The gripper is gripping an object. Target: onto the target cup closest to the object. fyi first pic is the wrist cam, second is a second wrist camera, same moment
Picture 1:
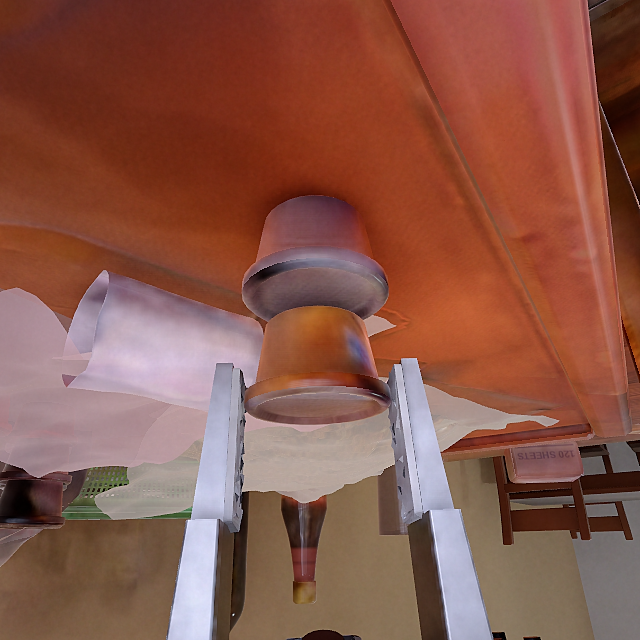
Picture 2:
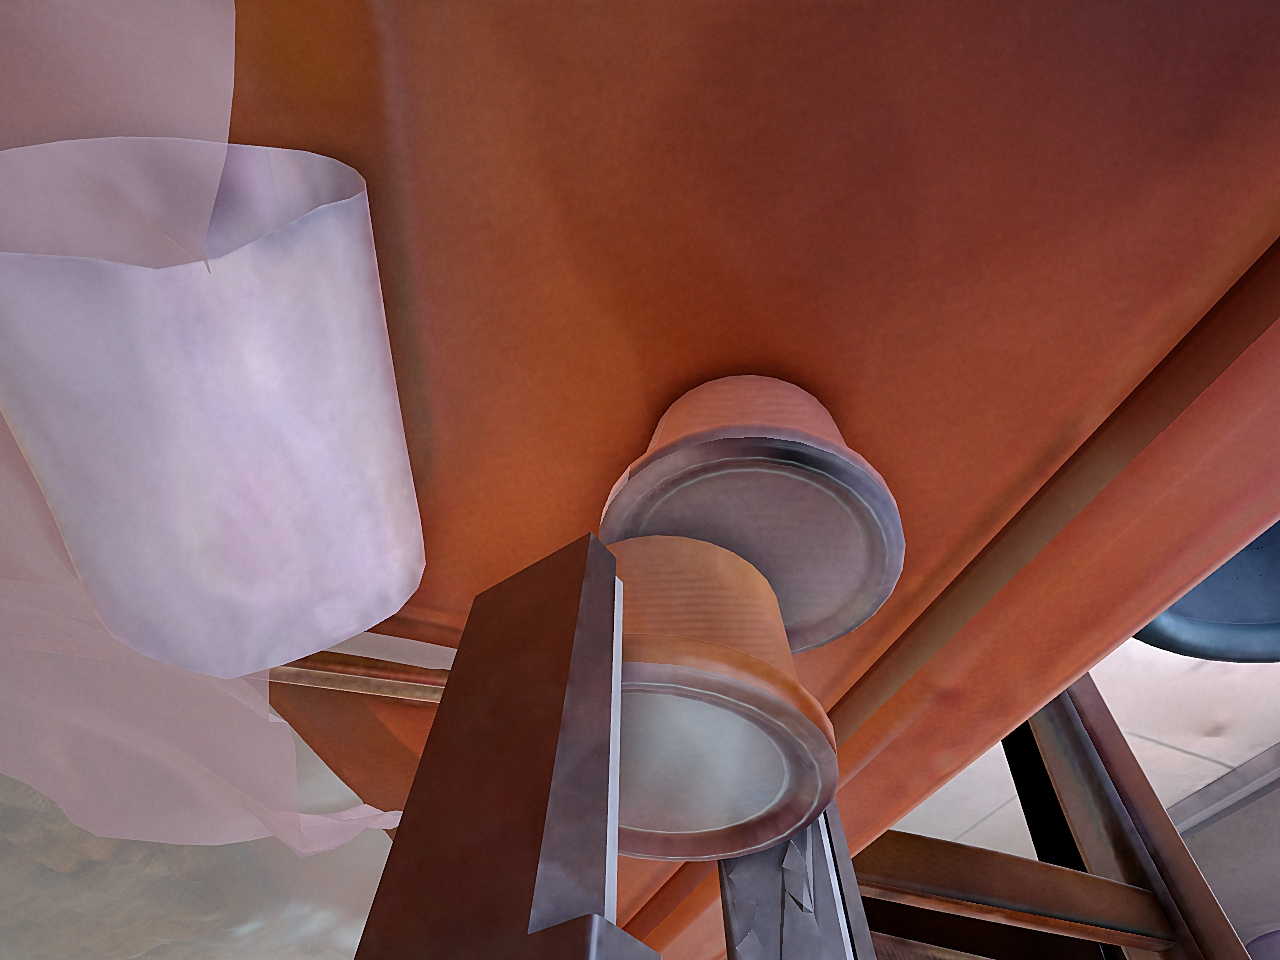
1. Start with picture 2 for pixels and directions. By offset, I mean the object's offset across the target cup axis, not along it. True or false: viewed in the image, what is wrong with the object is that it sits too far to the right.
False

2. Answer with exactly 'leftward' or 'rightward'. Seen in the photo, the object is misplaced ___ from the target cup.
leftward

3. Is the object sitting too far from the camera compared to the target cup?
Yes

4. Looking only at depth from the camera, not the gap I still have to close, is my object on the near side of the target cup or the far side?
It's on the far side.

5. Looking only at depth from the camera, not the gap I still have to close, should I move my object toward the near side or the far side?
Toward the near side.
